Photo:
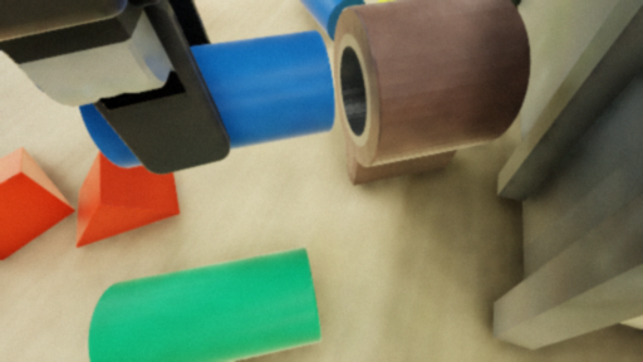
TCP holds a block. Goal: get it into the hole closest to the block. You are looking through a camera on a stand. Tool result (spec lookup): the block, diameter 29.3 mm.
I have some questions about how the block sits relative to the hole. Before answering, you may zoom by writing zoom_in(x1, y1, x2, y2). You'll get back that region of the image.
zoom_in(140, 0, 460, 320)
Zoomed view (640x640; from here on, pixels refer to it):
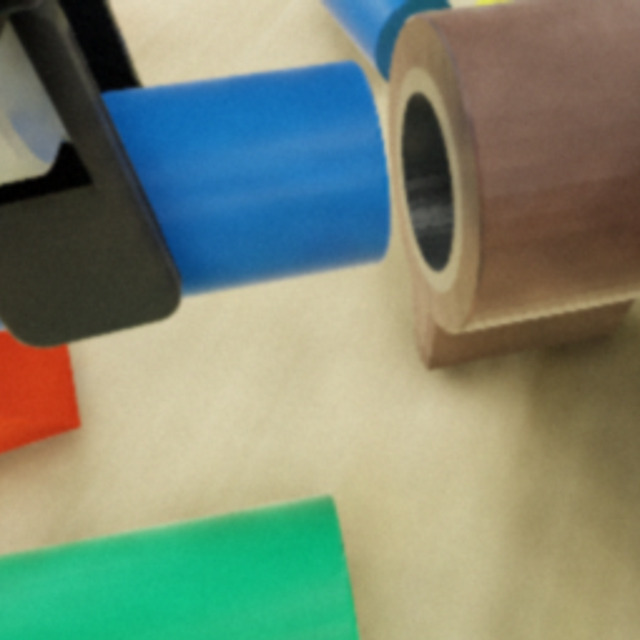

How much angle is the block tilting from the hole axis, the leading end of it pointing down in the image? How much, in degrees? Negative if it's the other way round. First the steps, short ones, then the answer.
Leading end at (367, 166)
30 mm back along its center line: (167, 197)
If it were straight, that would be at (167, 198)
The difference has a component of 0.6 px up in the image
At about 7.23 px/mm, that's 0.6 / 7.23 = 0.1 mm
Its rear end leans asin(0.1 / 30) = 0° that way
Answer: 0

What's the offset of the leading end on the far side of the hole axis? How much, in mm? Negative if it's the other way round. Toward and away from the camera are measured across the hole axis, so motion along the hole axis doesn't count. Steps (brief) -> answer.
Leading end at (367, 166), hole at (425, 185)
Gap along the axis ≈ 12.7 mm
Pushed straight in, it lands at (447, 154)
Its miss has a component of 25.9 px toward the camera
Scale that way ≈ 1.73 px/mm
Offset = 25.9 / 1.73 = 15.0 mm
Answer: -15.0

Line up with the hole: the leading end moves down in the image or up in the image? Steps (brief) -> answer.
Leading end at (367, 166), hole at (425, 185)
Gap along the axis ≈ 12.7 mm
Pushed straight in, it lands at (447, 154)
Its miss has a component of 27.6 px up in the image
Scale that way ≈ 6.24 px/mm
Offset = 27.6 / 6.24 = 4.4 mm
Answer: Down

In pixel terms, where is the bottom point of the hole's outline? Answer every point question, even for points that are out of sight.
(435, 272)

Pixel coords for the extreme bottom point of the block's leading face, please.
(381, 263)

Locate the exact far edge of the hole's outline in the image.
(404, 187)

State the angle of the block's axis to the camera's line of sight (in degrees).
79
